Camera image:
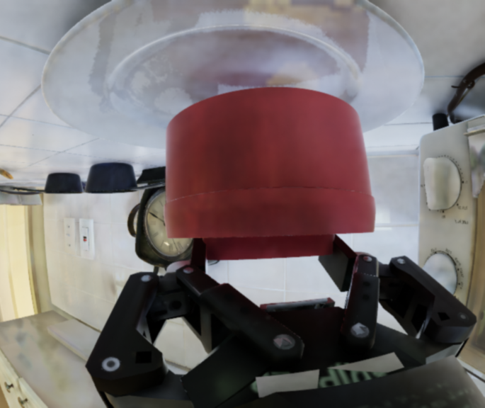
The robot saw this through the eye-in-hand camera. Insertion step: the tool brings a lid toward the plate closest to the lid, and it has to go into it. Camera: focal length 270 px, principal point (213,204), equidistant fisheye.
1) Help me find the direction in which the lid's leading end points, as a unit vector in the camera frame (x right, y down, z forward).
[-0.02, -0.99, 0.11]
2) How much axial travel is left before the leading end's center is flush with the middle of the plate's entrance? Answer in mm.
10.5 mm
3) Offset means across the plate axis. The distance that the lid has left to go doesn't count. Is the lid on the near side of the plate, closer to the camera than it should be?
No
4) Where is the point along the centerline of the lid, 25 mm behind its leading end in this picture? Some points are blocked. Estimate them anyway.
(266,174)
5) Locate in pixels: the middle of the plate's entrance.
(234,114)
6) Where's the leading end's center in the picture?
(263,135)
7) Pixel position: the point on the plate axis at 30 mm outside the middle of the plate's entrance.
(235,164)
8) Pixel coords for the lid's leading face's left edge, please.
(169,141)
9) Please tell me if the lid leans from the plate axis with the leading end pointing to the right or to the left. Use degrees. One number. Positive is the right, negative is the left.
-1
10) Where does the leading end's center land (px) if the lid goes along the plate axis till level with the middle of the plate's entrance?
(262,119)
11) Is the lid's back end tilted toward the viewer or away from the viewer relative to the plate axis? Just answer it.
Toward
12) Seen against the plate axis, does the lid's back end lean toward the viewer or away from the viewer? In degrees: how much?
5 degrees toward
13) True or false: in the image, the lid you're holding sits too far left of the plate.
False
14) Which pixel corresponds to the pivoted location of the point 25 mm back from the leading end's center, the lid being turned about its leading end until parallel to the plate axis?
(265,175)
